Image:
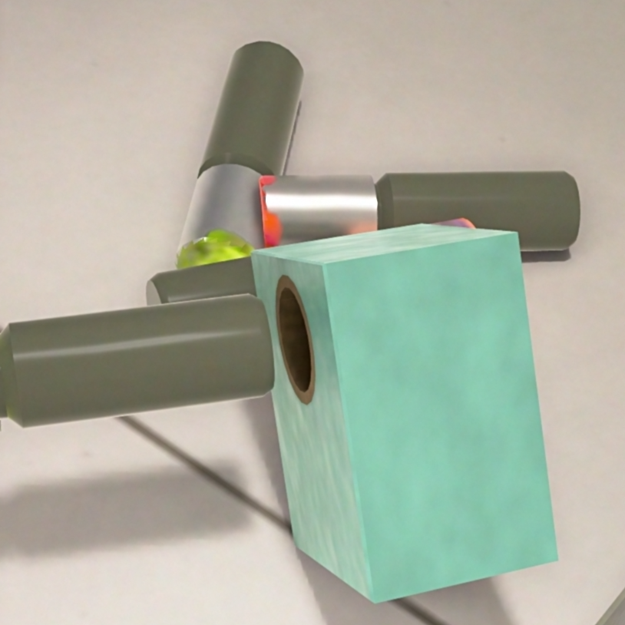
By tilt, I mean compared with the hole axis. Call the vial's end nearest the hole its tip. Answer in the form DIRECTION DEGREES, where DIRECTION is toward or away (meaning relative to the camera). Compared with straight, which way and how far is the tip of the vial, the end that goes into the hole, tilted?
toward 6
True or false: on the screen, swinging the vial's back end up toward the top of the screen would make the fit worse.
True
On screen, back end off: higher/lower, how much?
Higher, 3°
